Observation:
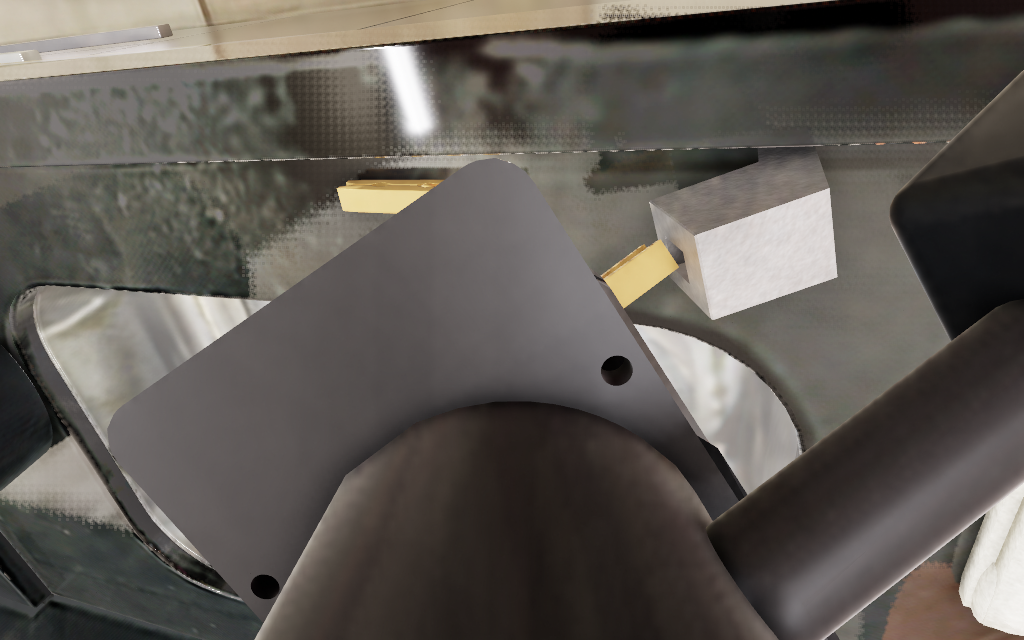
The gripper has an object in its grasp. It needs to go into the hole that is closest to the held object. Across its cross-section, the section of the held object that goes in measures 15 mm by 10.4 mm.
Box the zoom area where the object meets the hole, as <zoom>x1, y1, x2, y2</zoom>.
<zoom>590, 170, 730, 310</zoom>
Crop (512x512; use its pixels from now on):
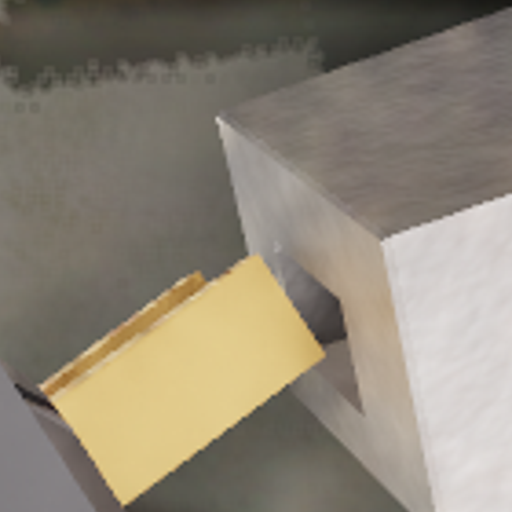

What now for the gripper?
Swing the object's rear end 17 degrees up in the image and 10 degrees away from the camera, pivoting on its leading end. Turn it 20 degrees clockwise, as seen from its rear end. Shift the object 3.1 mm down in the image. Then guide it straight in.

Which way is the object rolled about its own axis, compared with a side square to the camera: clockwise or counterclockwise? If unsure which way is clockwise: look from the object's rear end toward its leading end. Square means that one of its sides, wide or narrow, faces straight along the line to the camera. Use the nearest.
Clockwise
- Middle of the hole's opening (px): [318, 328]
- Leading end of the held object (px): [255, 313]
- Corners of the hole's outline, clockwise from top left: [274, 243], [339, 299], [365, 417], [299, 354]
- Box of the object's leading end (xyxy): [189, 253, 325, 368]
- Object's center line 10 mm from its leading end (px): [166, 379]
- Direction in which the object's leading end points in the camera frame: [0.80, -0.59, 0.13]
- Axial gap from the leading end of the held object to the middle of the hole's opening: 4.7 mm
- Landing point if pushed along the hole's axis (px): [306, 295]
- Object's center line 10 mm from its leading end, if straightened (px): [146, 351]
